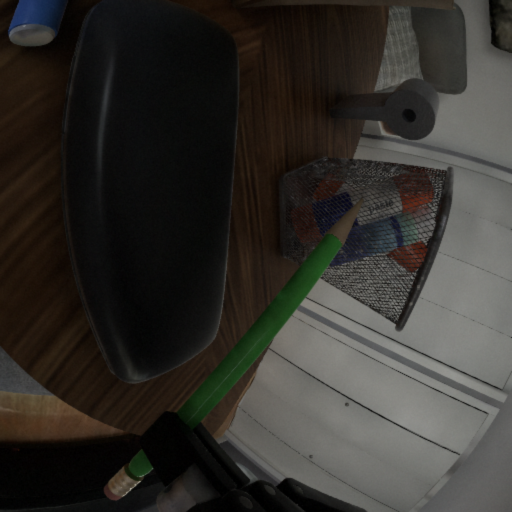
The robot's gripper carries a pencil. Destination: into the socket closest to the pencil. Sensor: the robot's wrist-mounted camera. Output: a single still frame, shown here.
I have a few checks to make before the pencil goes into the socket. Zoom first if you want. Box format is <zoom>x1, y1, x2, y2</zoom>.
<zoom>270, 70, 490, 290</zoom>
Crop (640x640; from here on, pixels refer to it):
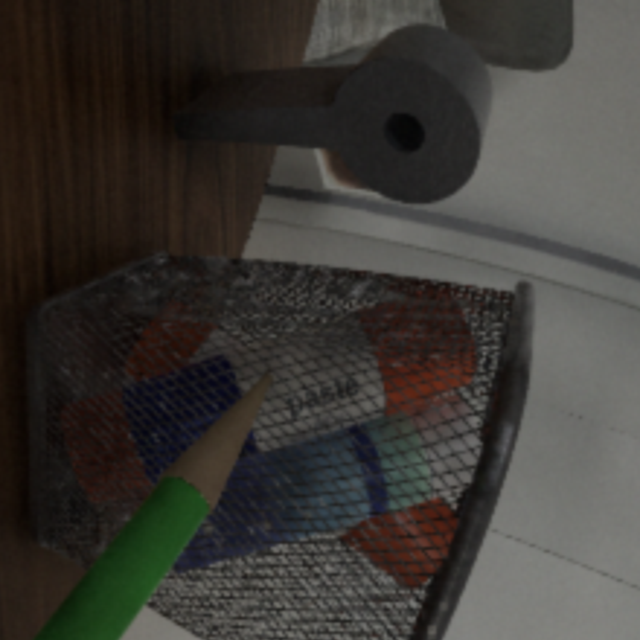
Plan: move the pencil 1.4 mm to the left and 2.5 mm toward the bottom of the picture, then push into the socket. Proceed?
No. That move goes the wrong way. Tilt the pencil's tail end 3.1° to the right and 12.3° toward the top of the picture, pivoting on its leading end. Move the pencil 1.4 mm to the left and 2.5 mm toward the top of the picture. Then push it straight in.
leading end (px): (269, 376)
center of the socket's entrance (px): (404, 132)
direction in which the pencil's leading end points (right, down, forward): [0.63, -0.75, 0.20]
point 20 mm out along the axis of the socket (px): (390, 156)
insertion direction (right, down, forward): [0.60, -0.69, 0.41]
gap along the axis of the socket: 114.4 mm
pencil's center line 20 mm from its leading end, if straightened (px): (217, 457)
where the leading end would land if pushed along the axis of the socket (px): (405, 143)
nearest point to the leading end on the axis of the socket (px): (265, 360)
